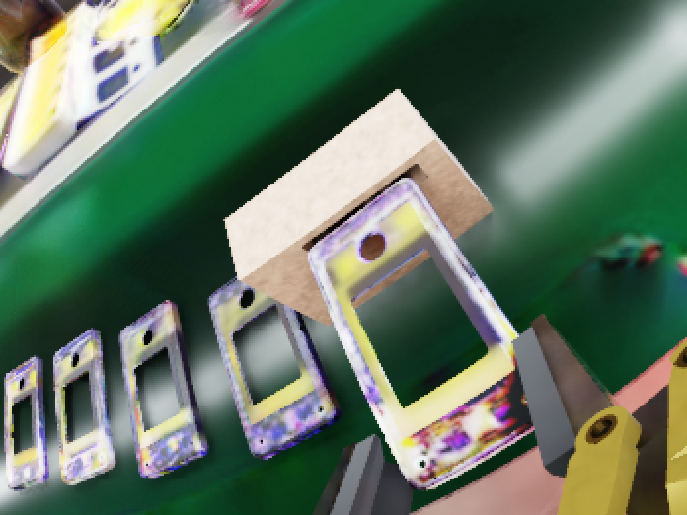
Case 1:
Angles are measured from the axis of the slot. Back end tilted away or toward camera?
away
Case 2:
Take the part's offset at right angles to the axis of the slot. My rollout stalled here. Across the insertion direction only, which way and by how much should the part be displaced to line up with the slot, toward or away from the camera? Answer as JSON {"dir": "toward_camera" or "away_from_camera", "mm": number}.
{"dir": "away_from_camera", "mm": 2.8}
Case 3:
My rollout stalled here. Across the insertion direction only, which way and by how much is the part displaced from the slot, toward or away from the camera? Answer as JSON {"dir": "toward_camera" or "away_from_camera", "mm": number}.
{"dir": "toward_camera", "mm": 2.8}
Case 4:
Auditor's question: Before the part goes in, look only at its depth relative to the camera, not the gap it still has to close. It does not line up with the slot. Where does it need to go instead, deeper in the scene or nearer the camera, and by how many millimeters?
Deeper in the scene, 2.8 mm
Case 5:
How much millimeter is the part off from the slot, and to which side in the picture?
2.8 mm to the left
